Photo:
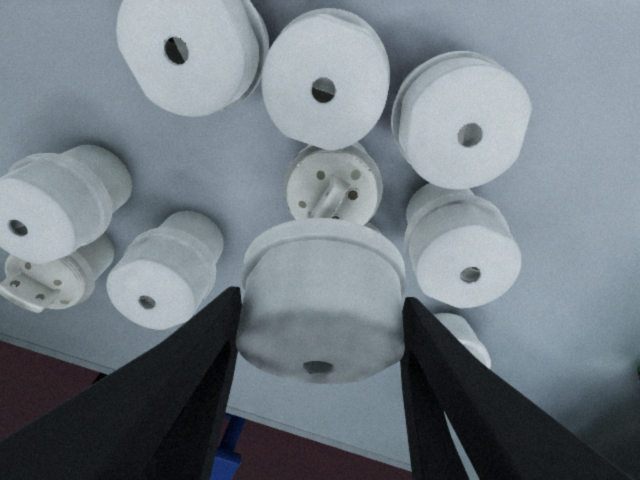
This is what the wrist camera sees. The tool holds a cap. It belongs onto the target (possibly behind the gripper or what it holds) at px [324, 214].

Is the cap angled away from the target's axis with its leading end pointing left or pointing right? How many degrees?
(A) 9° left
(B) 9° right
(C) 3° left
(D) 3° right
C

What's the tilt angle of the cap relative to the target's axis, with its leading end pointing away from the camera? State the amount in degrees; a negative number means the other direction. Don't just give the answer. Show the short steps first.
Leading end at x=323, y=272
30 mm back along its center line: x=318, y=363
If it were straight, that would be at x=315, y=342
The difference has a component of 25.5 px farther from the camera
At about 2.73 px/mm, that's 25.5 / 2.73 = 9.3 mm
Its back end leans asin(9.3 / 30) = 18° that way, so its leading end points closer to the camera
Final answer: -18

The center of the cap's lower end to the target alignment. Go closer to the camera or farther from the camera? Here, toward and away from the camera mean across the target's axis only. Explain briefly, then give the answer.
Leading end at x=323, y=272, target at x=324, y=214
Gap along the axis ≈ 45.3 mm
Pushed straight on, it lands at x=330, y=210
Its miss has a component of 4.5 px closer to the camera
Scale that way ≈ 2.12 px/mm
Offset = 4.5 / 2.12 = 2.1 mm
Final answer: farther
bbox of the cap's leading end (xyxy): [244, 216, 404, 313]
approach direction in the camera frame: [0.07, -0.51, 0.86]
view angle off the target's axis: 27°
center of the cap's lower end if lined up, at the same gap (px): x=315, y=277
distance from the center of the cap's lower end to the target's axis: 3.2 mm
